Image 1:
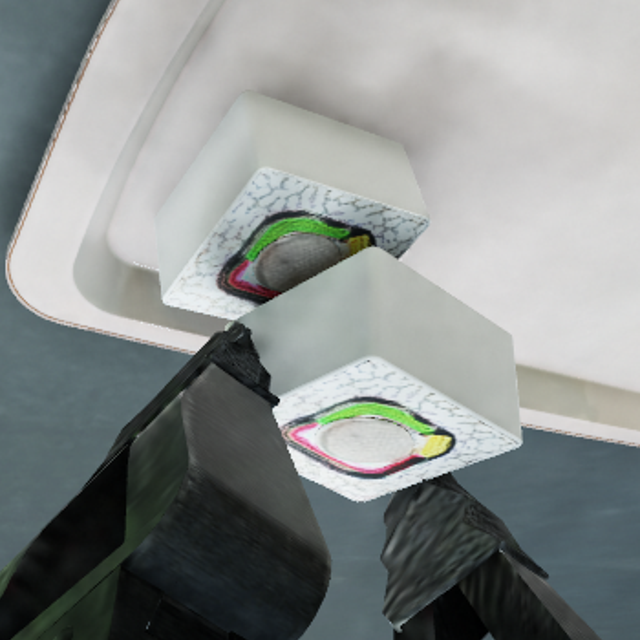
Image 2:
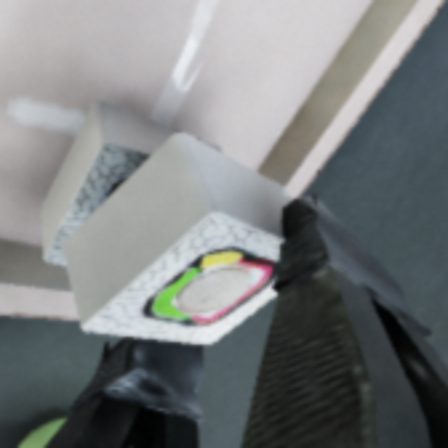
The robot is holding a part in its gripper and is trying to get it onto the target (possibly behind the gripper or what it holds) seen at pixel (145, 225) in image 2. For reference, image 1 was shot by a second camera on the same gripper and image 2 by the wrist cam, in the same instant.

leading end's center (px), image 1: (367, 328)
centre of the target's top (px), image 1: (297, 264)
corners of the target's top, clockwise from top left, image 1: (261, 167), (437, 222), (326, 345), (157, 306)
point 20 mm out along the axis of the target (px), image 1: (318, 356)
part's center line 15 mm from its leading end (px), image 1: (366, 405)
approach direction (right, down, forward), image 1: [-0.18, -0.67, 0.72]
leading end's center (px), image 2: (180, 213)
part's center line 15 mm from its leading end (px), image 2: (202, 267)
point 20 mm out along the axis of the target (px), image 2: (161, 282)
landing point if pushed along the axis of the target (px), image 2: (171, 185)
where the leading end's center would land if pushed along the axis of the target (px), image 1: (354, 281)
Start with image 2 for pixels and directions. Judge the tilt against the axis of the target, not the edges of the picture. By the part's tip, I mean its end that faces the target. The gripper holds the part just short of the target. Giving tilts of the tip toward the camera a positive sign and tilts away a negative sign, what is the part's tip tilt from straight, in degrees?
+14°
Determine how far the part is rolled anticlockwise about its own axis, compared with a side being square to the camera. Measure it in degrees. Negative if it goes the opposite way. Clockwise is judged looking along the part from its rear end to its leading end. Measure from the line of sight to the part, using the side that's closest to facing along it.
33
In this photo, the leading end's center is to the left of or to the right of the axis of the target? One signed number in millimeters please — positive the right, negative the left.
8
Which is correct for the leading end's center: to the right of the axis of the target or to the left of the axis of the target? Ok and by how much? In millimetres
8 mm right
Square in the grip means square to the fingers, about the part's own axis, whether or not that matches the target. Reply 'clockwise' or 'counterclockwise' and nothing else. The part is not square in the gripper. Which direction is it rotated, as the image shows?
clockwise
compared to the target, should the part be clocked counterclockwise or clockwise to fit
counterclockwise
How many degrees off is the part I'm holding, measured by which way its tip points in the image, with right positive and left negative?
-3°
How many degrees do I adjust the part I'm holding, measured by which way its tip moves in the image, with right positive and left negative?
3°
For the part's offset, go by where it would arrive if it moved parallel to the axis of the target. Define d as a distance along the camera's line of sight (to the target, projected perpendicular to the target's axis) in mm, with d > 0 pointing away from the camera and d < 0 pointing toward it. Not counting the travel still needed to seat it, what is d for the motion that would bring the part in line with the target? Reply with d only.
10
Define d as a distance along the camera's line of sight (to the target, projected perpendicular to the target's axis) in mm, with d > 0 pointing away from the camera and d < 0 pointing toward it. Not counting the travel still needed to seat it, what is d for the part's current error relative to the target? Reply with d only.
-10
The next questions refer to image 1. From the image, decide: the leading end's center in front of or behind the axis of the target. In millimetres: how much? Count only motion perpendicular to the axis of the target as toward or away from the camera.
9 mm behind
